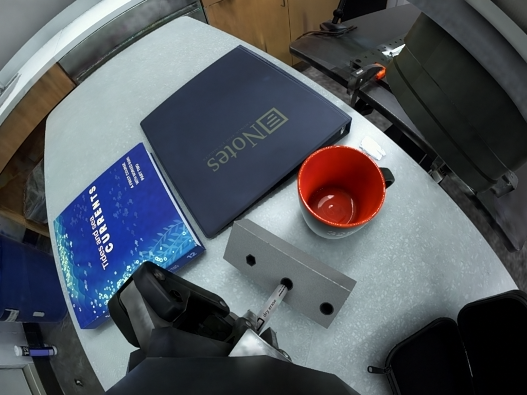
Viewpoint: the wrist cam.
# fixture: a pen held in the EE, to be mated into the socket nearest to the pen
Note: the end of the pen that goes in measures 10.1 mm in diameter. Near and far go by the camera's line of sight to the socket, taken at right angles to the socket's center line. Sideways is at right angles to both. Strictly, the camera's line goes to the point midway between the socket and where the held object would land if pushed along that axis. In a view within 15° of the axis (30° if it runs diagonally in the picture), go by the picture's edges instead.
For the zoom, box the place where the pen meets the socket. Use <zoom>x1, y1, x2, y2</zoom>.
<zoom>230, 250, 330, 350</zoom>
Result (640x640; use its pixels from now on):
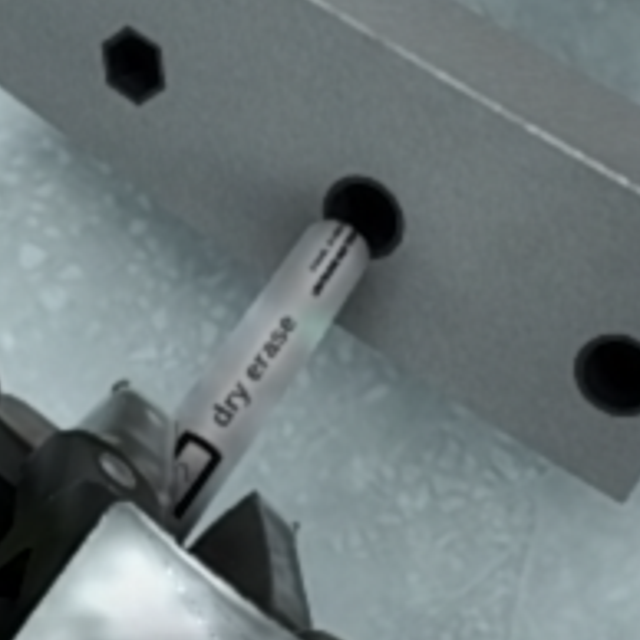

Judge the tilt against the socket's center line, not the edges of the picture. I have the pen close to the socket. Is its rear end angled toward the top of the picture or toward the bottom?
Bottom

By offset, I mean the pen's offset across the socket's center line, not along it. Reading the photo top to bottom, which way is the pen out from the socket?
Toward the bottom

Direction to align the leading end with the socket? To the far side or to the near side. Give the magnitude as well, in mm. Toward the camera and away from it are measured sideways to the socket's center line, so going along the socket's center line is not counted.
Near side, 3.4 mm

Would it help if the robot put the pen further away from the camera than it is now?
No

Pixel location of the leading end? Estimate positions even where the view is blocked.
[337, 246]

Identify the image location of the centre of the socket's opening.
[362, 217]

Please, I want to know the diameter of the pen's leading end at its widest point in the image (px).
71 px

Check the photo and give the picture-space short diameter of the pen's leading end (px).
52 px

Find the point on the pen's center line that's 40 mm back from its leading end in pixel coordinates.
[216, 422]

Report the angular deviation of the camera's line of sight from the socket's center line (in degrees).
36 deg

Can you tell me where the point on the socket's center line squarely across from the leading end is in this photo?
[348, 228]

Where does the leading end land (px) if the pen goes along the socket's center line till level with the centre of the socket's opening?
[352, 235]

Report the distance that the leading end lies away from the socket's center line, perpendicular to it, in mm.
3.6 mm
